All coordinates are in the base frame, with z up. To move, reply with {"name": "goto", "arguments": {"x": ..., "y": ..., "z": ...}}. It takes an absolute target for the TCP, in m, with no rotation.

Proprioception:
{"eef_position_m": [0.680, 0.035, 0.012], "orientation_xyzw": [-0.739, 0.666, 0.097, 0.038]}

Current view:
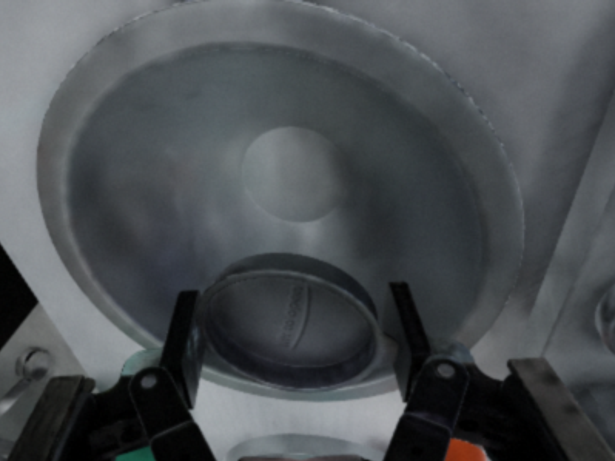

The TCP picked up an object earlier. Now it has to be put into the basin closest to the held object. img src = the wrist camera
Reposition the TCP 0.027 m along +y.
{"name": "goto", "arguments": {"x": 0.680, "y": 0.062, "z": 0.012}}
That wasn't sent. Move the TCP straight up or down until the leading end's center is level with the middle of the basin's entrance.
{"name": "goto", "arguments": {"x": 0.680, "y": 0.035, "z": 0.003}}
